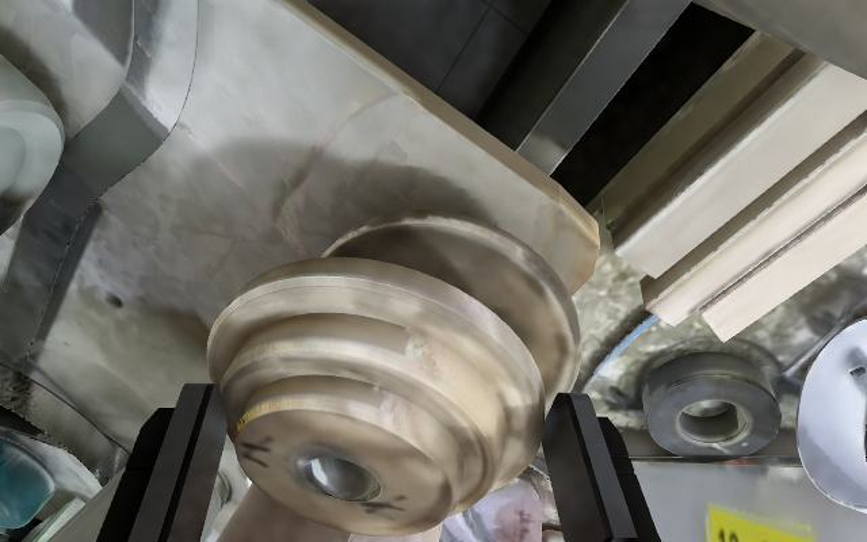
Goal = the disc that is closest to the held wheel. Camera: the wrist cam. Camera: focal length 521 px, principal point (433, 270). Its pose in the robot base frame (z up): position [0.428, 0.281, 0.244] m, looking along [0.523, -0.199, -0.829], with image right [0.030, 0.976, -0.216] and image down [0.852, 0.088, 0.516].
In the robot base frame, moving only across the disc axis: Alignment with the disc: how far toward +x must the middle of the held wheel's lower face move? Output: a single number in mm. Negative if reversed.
3.0
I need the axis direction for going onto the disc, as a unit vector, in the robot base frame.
[0.00, 0.00, -1.00]
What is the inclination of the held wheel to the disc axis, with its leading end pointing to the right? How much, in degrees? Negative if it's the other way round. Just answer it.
-3.1
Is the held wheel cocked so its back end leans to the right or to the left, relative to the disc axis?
Right
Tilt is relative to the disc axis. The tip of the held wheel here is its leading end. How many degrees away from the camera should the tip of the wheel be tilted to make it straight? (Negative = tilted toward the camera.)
5.6°
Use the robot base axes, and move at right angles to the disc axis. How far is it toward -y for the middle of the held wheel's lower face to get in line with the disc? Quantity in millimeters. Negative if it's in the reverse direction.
-11.1
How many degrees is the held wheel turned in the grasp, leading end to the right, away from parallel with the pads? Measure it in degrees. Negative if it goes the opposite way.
14.9
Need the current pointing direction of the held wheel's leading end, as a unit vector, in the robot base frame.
[-0.11, -0.02, -0.99]
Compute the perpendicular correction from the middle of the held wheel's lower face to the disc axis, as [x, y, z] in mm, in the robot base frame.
[3.0, 11.1, 0.0]
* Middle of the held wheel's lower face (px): (379, 384)
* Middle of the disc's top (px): (432, 348)
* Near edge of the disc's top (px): (480, 232)
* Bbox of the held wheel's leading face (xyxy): [226, 253, 543, 475]
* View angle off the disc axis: 42.0 degrees
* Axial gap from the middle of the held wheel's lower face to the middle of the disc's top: 22.3 mm
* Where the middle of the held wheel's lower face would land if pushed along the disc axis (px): (399, 337)
